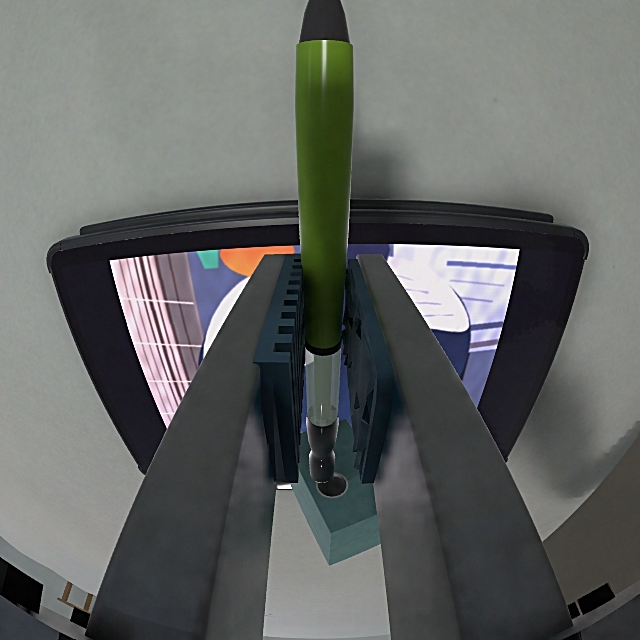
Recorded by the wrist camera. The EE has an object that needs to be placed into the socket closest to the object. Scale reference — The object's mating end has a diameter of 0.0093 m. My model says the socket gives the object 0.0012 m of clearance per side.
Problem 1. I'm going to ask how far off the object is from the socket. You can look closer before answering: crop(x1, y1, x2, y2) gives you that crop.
crop(250, 410, 370, 530)
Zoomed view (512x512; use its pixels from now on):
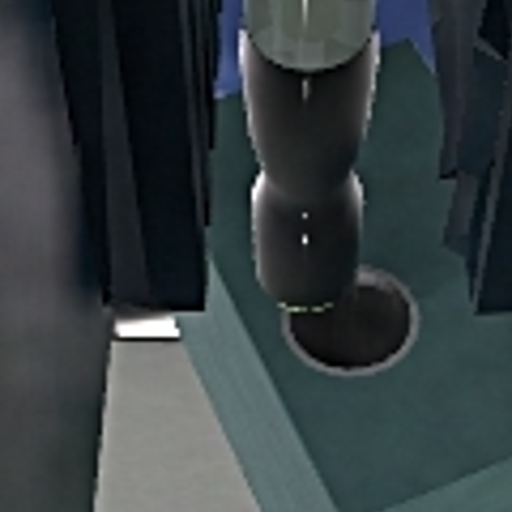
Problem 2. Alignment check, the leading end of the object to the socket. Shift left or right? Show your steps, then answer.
Leading end at (306, 271), socket at (350, 318)
Gap along the axis ≈ 8.0 mm
Pushed straight in, it lands at (306, 316)
Its miss has a component of 43.7 px left
Scale that way ≈ 10.39 px/mm
Offset = 43.7 / 10.39 = 4.2 mm
=> right
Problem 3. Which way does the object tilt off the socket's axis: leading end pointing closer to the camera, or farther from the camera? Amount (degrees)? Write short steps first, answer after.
Leading end at (306, 271)
30 mm back along its center line: (308, 98)
If it were straight, that would be at (307, 56)
The difference has a component of 38.9 px closer to the camera
At about 9.51 px/mm, that's 38.9 / 9.51 = 4.1 mm
Its rear end leans asin(4.1 / 30) = 8° that way, so its leading end points farther from the camera
=> farther, 8°
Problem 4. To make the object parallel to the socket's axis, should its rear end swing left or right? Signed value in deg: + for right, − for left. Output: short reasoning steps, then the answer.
Leading end at (306, 271)
30 mm back along its center line: (308, 98)
If it were straight, that would be at (307, 56)
The difference has a component of 2.9 px right
At about 13.08 px/mm, that's 2.9 / 13.08 = 0.2 mm
Its rear end leans asin(0.2 / 30) = 0° that way
=> 0
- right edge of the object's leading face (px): (357, 272)
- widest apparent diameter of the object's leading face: 102 px
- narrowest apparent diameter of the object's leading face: 87 px
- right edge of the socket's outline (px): (411, 319)
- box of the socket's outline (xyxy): [289, 270, 411, 369]
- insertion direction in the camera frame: [0.00, 0.88, 0.48]
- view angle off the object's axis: 26°
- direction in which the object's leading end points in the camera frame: [0.00, 0.80, 0.60]
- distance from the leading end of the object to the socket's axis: 4.2 mm
